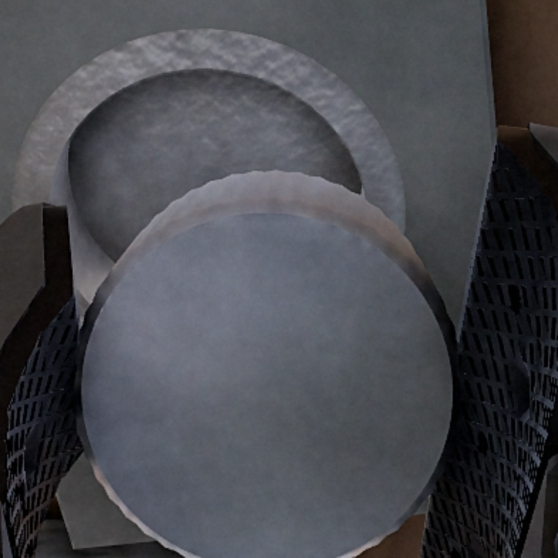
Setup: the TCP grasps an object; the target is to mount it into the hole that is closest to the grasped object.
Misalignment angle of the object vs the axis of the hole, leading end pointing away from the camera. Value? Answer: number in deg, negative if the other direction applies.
18
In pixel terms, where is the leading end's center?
(270, 336)
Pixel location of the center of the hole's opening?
(206, 221)
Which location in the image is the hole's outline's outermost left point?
(49, 203)
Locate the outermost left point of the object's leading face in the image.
(106, 316)
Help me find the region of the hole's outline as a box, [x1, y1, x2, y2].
[49, 68, 366, 355]
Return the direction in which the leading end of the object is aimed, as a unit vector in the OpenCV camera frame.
[0.07, -0.23, 0.97]
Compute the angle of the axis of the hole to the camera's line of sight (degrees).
27
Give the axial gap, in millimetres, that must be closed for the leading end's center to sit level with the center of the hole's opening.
26.0 mm
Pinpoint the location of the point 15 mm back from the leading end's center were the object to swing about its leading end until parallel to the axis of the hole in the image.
(265, 414)
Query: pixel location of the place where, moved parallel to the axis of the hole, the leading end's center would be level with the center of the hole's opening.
(276, 229)
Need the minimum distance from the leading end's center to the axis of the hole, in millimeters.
9.0
